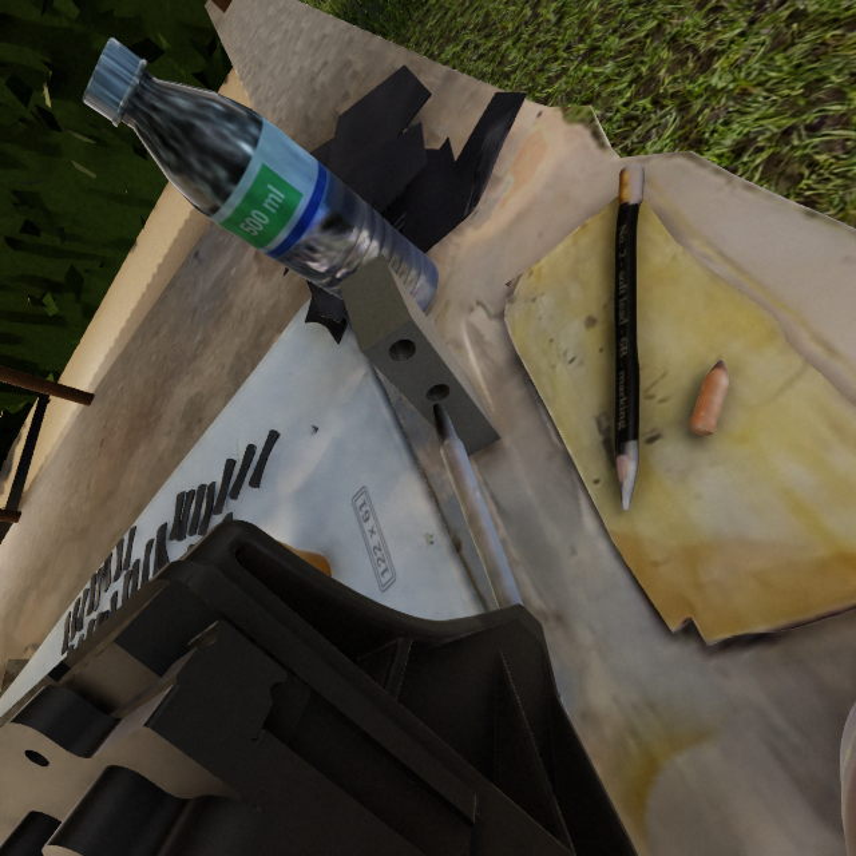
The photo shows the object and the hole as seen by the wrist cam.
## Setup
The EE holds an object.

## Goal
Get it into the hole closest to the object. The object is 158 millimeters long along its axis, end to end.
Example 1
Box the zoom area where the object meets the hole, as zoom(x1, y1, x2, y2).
zoom(360, 360, 500, 500)
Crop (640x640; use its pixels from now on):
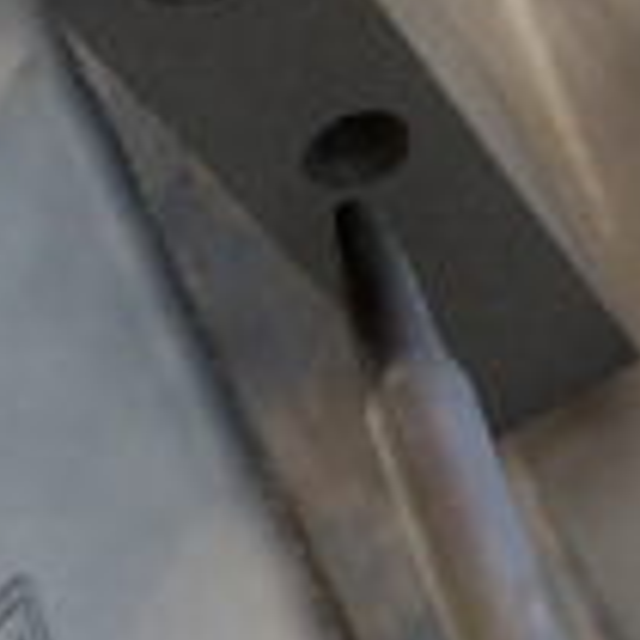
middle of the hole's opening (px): [357, 152]
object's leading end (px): [350, 206]
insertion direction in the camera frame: [-0.30, -0.74, 0.60]
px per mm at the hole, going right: 10.1
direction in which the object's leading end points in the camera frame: [-0.26, -0.80, 0.54]
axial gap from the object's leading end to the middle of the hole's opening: 4.1 mm
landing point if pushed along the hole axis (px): [337, 177]

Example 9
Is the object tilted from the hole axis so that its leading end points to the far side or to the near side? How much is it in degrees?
4° to the near side

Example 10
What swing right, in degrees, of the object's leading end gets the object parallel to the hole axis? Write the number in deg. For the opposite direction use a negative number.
-3

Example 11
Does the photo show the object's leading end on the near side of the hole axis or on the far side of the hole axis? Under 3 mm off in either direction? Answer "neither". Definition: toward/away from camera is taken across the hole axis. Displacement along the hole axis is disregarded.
neither

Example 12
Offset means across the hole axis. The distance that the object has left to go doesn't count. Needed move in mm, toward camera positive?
2.3 mm
